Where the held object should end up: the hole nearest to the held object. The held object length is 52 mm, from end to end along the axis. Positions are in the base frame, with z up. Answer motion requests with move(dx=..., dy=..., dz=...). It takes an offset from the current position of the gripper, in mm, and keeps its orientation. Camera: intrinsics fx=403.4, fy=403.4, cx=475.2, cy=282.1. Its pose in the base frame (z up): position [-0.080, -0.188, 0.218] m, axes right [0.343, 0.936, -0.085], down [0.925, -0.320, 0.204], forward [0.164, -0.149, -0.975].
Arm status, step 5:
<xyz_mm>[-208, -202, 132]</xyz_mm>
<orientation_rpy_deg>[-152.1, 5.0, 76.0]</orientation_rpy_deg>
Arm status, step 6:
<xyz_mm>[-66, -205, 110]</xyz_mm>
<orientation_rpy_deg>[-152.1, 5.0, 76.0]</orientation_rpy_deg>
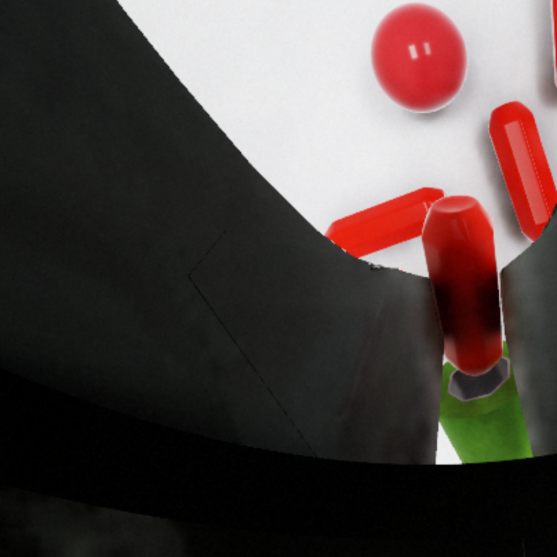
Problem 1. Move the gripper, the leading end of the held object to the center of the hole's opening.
move(dx=3, dy=0, dz=3)
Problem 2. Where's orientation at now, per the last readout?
[-152.1, 5.0, 76.0]
